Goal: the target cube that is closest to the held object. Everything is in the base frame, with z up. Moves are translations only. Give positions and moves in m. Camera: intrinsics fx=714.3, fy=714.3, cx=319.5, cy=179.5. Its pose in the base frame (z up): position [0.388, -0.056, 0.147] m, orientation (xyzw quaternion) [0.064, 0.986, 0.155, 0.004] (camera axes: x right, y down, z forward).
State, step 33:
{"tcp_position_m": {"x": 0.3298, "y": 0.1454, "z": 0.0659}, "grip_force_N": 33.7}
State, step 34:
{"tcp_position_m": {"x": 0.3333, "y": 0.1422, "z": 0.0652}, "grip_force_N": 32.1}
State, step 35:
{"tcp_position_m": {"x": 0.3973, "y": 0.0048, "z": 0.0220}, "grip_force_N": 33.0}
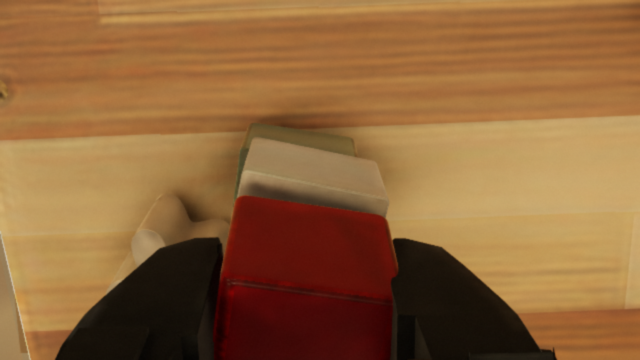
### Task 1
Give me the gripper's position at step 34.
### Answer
{"x": 0.3333, "y": 0.1422, "z": 0.0652}
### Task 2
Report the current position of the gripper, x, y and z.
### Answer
{"x": 0.3973, "y": 0.0048, "z": 0.0220}
